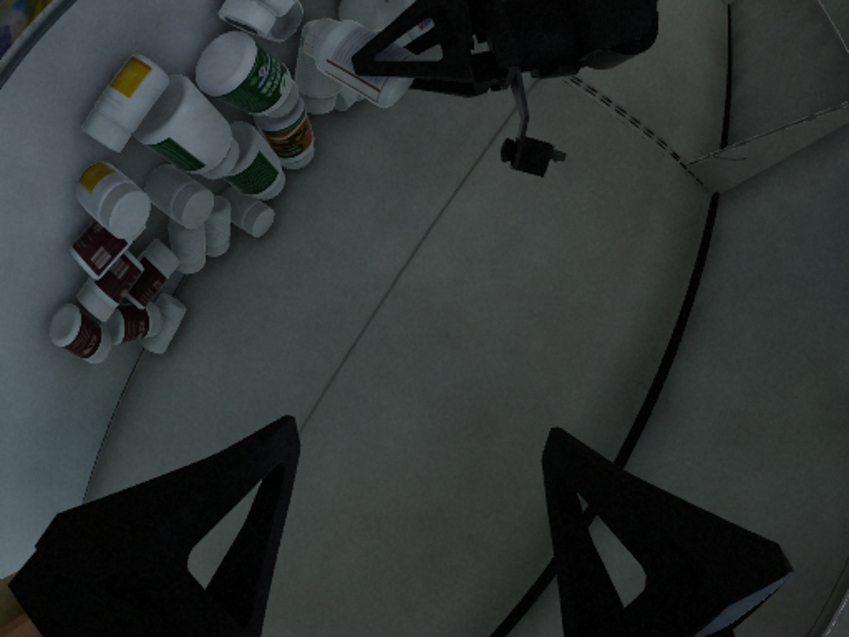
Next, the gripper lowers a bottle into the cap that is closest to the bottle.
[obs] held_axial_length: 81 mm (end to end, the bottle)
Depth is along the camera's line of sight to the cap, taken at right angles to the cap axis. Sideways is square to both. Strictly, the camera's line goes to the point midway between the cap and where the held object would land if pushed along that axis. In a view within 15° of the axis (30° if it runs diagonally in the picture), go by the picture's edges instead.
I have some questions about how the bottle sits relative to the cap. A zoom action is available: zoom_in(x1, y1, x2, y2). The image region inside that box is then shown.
zoom_in(240, 0, 460, 220)
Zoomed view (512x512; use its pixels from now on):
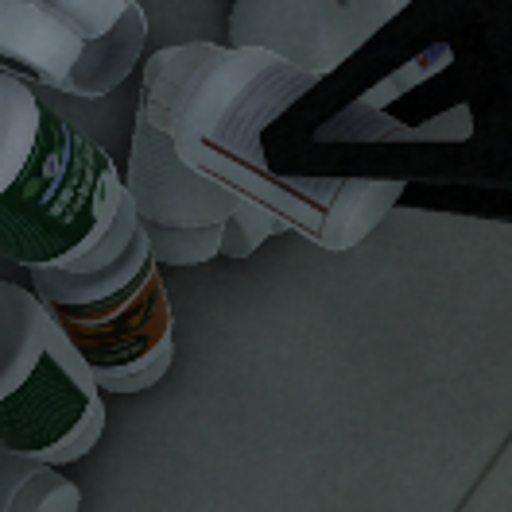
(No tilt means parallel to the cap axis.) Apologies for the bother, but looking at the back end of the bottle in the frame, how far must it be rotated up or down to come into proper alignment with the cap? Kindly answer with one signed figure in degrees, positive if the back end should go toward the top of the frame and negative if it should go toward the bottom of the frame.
+7°
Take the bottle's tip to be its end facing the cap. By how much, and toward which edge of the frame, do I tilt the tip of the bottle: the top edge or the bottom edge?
7° toward the bottom edge
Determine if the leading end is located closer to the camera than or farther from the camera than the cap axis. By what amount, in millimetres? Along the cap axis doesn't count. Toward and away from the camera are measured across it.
Farther, 2.3 mm
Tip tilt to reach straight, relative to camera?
6° away from the camera.
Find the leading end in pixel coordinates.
(181, 84)
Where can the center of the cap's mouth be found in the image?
(107, 47)
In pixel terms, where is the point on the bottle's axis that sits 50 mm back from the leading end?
(301, 148)
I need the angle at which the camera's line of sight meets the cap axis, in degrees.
50°
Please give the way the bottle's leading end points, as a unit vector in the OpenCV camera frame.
[-0.81, -0.57, -0.16]
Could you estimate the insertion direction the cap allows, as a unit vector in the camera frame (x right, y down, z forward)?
[-0.84, -0.54, -0.01]
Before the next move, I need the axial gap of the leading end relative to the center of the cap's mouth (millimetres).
34.9 mm
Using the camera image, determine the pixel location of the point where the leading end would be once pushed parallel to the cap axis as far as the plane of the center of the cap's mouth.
(106, 59)
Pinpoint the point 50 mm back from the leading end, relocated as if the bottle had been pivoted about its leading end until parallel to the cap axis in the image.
(304, 130)
